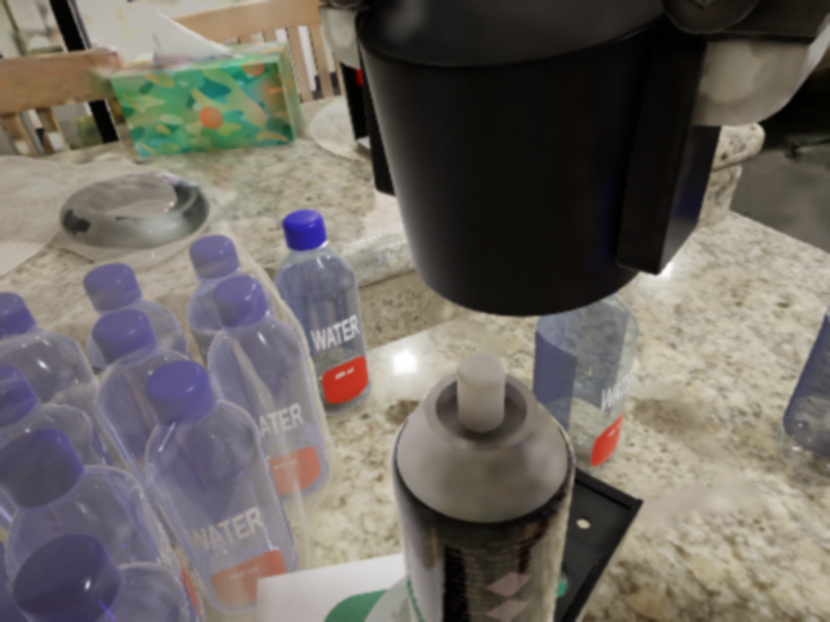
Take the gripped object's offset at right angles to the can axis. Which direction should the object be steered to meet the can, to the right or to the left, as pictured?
It should be steered to the left.
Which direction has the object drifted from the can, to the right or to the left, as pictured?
It has drifted to the right.
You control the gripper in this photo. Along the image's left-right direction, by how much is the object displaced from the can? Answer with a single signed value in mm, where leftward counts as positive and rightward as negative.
-9.8 mm
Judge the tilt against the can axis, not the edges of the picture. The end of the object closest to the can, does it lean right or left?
It leans right.
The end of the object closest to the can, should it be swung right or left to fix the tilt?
It should be swung left.
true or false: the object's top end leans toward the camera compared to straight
true
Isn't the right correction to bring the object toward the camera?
Yes
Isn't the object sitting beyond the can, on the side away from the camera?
Yes
